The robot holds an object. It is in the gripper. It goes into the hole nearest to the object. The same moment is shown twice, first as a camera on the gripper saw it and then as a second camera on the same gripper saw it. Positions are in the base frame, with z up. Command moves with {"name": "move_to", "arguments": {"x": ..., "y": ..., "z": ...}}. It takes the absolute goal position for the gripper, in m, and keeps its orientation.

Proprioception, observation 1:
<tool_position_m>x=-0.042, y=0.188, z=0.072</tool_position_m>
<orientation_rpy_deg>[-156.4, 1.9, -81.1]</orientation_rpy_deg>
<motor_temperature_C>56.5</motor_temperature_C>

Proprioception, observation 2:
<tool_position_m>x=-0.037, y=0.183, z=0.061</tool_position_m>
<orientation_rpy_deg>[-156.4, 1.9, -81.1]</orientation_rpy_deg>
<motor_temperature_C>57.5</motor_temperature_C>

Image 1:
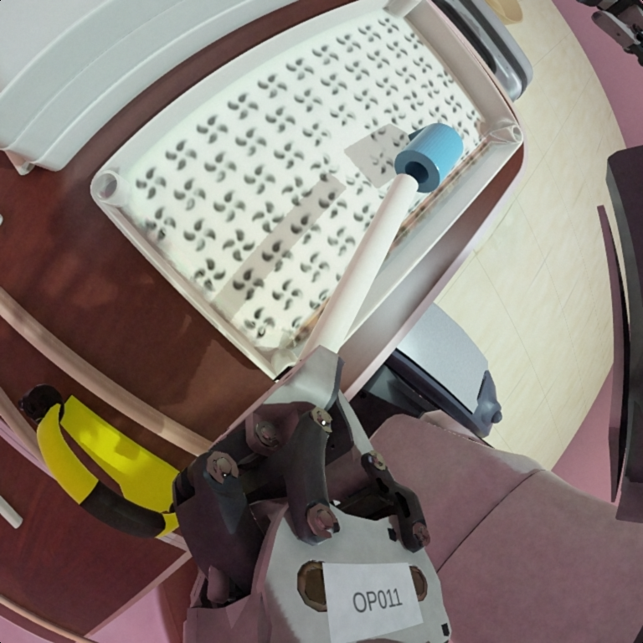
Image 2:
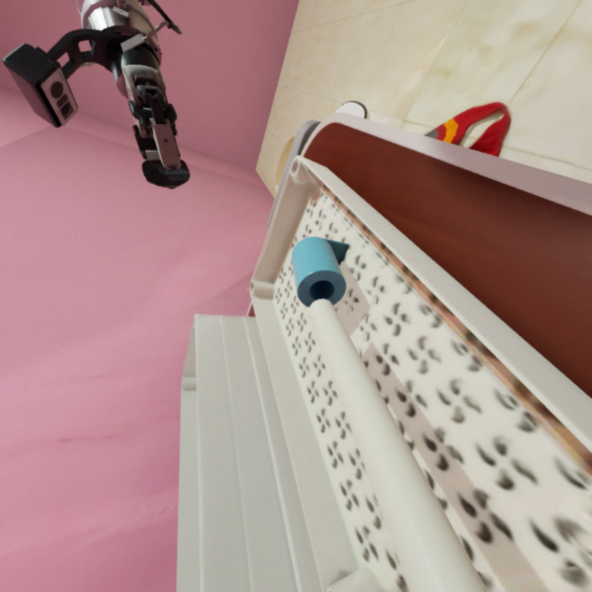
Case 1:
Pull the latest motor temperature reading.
57.5 C
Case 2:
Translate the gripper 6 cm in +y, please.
{"name": "move_to", "arguments": {"x": -0.037, "y": 0.243, "z": 0.061}}
